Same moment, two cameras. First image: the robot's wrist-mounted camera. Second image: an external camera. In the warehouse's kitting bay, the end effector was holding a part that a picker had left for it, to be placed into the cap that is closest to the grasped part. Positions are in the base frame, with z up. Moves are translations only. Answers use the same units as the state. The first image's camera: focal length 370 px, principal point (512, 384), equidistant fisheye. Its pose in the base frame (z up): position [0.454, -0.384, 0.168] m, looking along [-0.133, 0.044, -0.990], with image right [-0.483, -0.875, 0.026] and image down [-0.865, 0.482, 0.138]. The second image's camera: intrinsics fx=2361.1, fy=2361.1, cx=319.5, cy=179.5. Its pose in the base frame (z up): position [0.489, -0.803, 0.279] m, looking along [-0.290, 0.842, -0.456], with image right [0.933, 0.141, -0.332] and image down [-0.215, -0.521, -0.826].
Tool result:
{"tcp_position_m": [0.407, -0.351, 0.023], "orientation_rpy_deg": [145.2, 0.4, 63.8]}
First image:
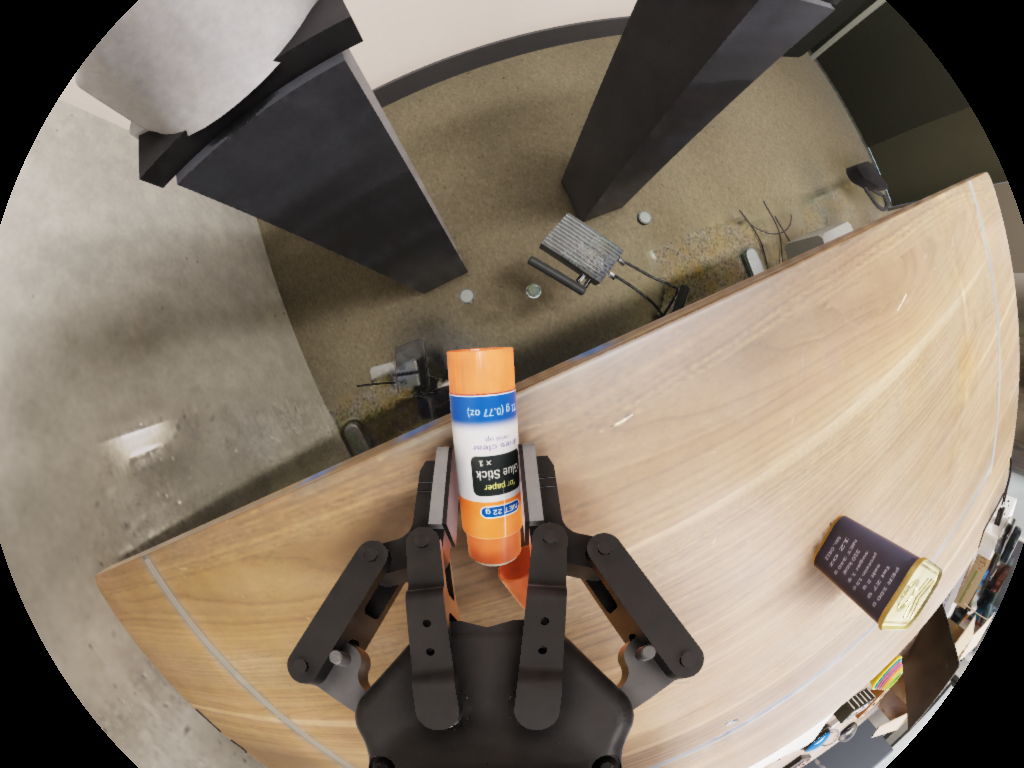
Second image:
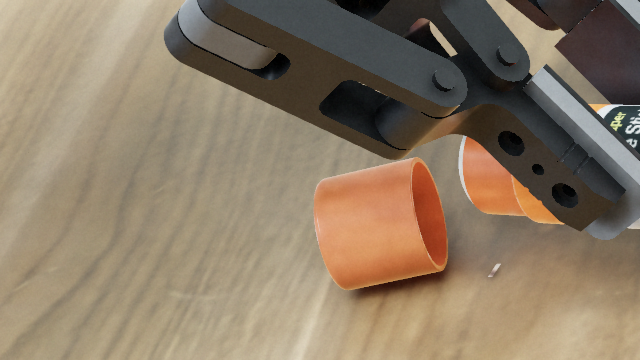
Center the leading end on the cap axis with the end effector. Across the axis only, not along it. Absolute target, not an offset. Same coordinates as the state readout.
[0.407, -0.357, 0.016]
